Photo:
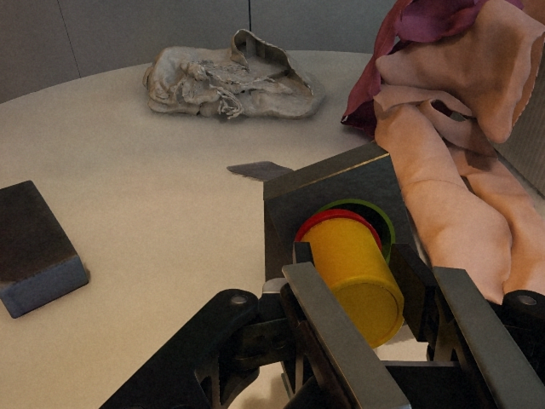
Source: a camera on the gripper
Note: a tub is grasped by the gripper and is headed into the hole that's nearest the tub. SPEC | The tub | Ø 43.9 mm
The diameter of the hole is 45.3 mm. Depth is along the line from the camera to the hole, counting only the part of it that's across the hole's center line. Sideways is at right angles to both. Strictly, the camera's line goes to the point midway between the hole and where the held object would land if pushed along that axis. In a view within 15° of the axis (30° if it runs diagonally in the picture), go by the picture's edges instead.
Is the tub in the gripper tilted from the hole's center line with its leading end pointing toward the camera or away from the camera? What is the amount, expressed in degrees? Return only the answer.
Toward, 4°
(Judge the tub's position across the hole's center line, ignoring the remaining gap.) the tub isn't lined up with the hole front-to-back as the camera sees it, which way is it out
forward, toward the camera
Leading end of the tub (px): (333, 245)
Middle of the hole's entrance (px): (347, 244)
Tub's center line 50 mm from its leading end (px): (356, 305)
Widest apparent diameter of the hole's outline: 88 px
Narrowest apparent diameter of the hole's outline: 78 px
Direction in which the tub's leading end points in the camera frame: [-0.03, -0.38, 0.92]
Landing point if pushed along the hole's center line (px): (333, 244)
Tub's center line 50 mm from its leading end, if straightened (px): (354, 298)
